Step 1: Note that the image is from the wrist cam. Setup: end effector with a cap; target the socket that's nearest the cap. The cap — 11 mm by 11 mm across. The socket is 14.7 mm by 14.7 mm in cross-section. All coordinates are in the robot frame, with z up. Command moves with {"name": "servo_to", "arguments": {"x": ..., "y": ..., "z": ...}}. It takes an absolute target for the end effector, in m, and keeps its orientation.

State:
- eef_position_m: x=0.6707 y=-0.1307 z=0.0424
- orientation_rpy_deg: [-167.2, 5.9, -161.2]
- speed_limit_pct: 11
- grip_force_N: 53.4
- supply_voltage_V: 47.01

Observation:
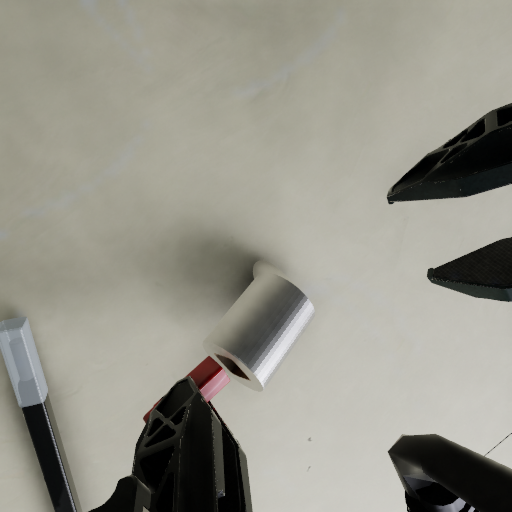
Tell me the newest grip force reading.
53.4 N
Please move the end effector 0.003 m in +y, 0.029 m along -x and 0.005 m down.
{"name": "servo_to", "arguments": {"x": 0.6417, "y": -0.1277, "z": 0.0374}}
